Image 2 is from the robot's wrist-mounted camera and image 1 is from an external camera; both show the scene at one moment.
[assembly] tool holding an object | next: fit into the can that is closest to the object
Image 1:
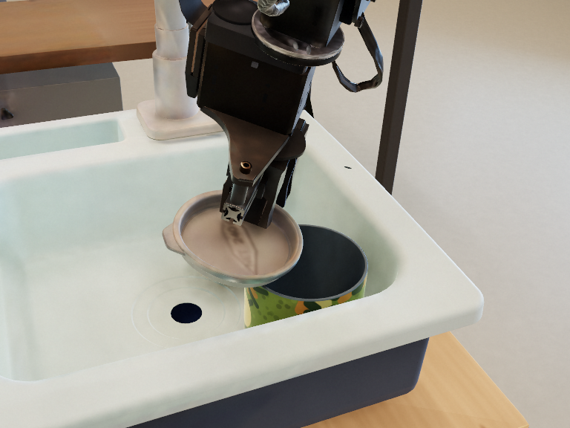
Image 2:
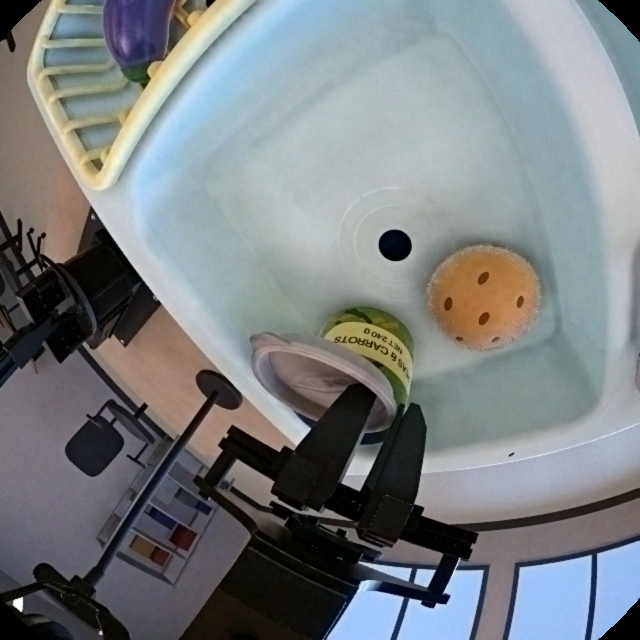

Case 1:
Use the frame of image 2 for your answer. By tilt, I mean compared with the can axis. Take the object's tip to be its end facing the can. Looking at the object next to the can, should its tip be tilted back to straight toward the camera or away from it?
Its tip should be tilted back away from the camera.

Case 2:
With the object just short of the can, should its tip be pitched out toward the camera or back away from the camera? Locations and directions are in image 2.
Back away from the camera

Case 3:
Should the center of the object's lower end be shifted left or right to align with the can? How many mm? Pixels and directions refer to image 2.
Right, 13.4 mm

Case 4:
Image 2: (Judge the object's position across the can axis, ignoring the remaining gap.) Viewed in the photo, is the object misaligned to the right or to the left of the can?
Left

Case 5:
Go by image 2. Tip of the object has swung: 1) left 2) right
2

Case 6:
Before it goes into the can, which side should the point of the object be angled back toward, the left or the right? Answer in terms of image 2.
It should be angled back toward the left.

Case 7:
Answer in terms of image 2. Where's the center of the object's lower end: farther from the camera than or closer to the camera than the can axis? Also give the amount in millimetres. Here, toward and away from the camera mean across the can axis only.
Closer, 33.7 mm

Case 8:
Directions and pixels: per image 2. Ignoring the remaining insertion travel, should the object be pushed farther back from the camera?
Yes.

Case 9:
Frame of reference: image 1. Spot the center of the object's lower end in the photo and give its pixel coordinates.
[235, 244]

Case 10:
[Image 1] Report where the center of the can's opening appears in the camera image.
[306, 259]

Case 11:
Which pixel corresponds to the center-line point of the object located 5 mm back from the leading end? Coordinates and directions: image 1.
[237, 237]

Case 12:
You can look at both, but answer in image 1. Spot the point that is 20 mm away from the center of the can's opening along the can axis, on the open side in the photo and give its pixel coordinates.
[309, 227]

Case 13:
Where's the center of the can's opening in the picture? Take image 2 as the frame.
[343, 414]

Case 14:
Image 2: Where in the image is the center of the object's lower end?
[327, 378]

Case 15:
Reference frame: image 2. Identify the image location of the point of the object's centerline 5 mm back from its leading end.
[323, 388]

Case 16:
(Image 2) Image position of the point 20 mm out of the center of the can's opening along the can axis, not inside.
[332, 446]

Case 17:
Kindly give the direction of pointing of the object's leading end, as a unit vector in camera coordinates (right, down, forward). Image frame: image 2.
[0.38, -0.72, 0.58]

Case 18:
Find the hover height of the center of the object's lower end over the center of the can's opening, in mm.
7.3 mm

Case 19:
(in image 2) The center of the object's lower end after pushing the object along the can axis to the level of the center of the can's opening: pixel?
[332, 366]

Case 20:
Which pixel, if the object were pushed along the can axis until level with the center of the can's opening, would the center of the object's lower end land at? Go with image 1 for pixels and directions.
[235, 256]

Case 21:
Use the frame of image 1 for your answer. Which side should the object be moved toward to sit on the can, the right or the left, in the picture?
right

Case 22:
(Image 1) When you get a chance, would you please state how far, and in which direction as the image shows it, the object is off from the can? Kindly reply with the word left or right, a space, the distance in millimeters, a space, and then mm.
left 36.2 mm

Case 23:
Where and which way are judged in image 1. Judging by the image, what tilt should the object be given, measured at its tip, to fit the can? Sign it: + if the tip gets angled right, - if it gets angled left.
11°
